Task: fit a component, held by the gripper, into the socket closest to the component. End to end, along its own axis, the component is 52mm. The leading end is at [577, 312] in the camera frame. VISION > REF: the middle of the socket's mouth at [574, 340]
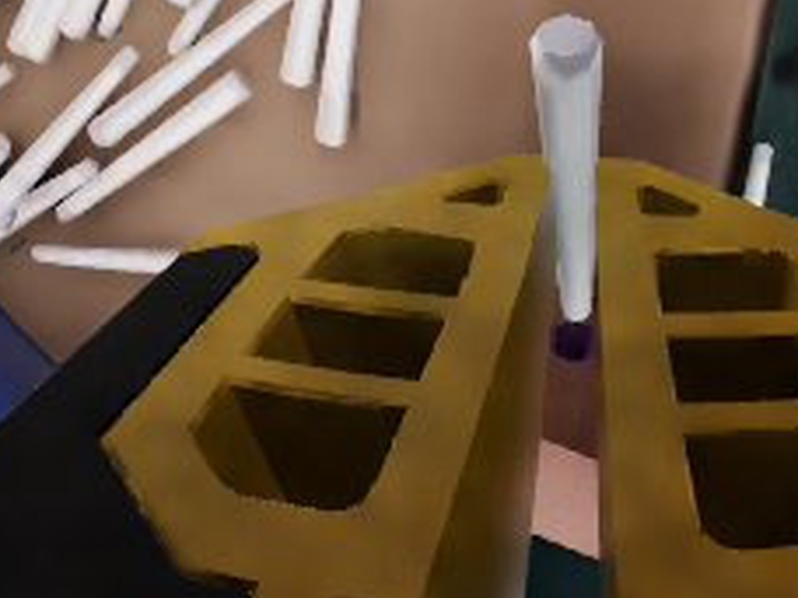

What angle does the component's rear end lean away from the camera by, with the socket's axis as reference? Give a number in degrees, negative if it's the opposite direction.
-2
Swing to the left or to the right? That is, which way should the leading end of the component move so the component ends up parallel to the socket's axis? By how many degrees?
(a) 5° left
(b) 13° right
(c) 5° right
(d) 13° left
a
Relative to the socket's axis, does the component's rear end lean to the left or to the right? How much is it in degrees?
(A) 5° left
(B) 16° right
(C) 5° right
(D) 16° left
A
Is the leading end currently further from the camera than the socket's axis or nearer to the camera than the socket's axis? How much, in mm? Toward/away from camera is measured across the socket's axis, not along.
nearer, 0.4 mm
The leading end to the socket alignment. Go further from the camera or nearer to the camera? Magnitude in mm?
further, 0.4 mm
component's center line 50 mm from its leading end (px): [567, 48]
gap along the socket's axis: 9.3 mm
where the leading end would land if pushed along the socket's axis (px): [571, 342]
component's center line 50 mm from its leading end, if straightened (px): [625, 42]
